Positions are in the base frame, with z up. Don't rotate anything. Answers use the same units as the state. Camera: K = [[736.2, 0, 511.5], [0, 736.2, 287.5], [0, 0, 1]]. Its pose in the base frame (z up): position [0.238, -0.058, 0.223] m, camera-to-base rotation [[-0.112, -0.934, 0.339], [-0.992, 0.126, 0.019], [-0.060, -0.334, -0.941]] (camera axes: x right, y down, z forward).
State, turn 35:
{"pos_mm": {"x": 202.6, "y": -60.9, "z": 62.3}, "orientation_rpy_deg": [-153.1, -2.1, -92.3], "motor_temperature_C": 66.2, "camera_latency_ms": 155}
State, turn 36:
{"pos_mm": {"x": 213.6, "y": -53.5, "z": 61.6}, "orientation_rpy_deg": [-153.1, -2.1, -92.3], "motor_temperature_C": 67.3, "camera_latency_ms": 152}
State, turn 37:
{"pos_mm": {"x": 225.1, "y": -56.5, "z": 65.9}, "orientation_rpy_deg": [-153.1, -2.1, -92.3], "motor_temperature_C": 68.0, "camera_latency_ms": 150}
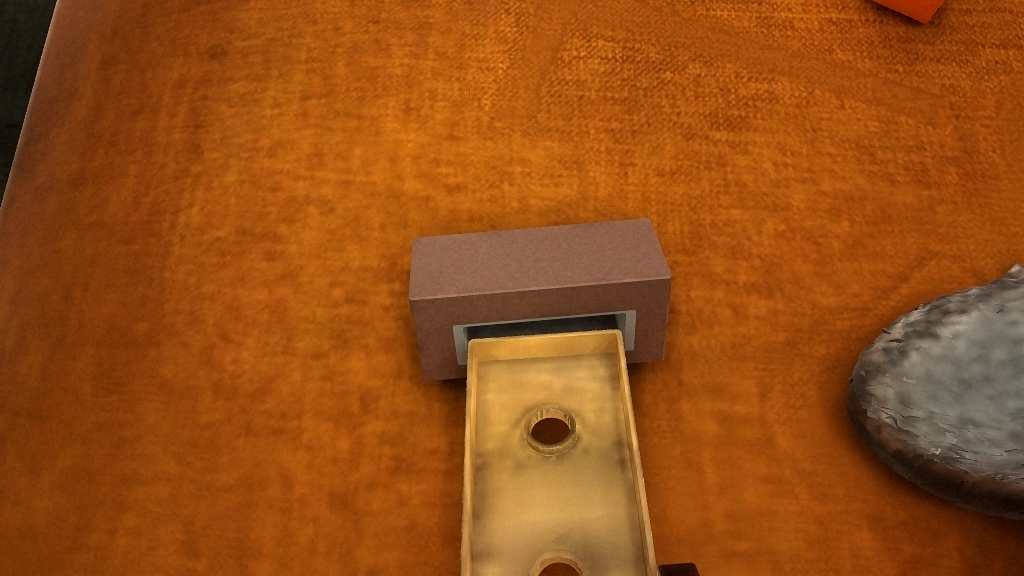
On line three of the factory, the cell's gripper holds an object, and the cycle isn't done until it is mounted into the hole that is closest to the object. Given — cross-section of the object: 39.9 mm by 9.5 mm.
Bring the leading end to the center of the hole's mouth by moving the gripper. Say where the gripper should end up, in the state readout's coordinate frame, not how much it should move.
{"x": 227.5, "y": -56.8, "z": 63.9}
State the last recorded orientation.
[-153.1, -2.1, -92.3]
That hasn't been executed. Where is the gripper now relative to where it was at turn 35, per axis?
{"x": 22.5, "y": 4.4, "z": 3.6}
